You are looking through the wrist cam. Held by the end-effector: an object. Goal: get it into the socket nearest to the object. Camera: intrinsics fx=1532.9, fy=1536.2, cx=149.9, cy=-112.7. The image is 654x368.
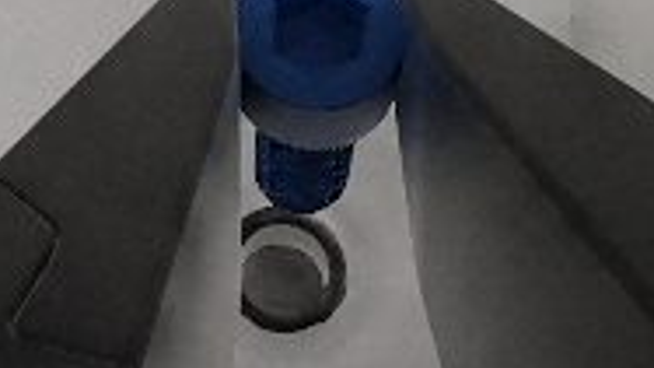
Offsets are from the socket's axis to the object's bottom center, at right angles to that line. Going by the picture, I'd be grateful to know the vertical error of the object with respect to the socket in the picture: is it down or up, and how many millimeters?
Up, 1.6 mm
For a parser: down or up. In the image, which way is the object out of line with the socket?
up
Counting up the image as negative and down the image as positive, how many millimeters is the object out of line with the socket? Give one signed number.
-1.6 mm
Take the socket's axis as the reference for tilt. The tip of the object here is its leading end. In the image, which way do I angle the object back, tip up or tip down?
Tip up
